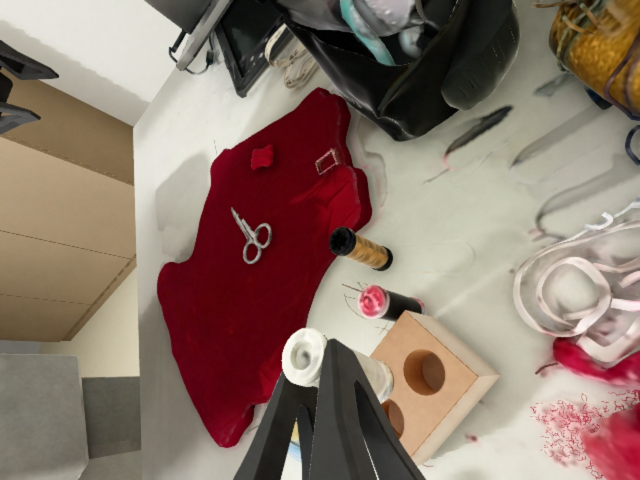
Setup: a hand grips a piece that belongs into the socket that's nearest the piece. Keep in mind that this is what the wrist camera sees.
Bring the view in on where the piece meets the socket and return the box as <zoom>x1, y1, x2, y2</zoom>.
<zoom>250, 230, 500, 480</zoom>
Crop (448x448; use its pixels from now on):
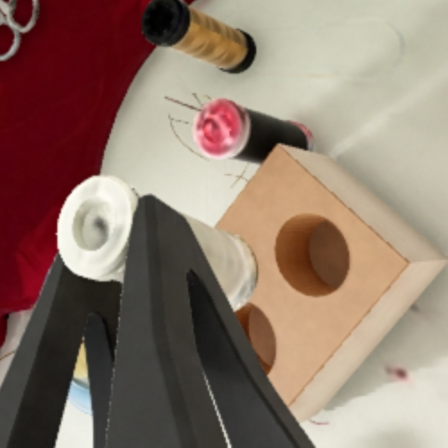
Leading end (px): (224, 271)
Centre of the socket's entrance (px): (310, 254)
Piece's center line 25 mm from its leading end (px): (176, 253)
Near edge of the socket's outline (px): (349, 251)
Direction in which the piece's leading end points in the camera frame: [0.56, 0.46, 0.69]
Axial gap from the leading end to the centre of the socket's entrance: 34.4 mm
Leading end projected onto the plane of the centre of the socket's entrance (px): (283, 267)
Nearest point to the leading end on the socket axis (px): (255, 256)
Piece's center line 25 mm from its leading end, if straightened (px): (169, 276)
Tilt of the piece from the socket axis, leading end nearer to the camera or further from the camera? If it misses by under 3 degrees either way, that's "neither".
Further
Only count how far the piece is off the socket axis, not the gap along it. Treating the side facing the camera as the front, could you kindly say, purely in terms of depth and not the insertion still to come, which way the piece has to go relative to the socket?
Toward the front
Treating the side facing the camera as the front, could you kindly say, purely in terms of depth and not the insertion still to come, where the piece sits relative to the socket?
Behind it
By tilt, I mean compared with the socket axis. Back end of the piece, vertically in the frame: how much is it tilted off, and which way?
11°, up
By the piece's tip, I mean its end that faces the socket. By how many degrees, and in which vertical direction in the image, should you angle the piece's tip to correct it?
11° up
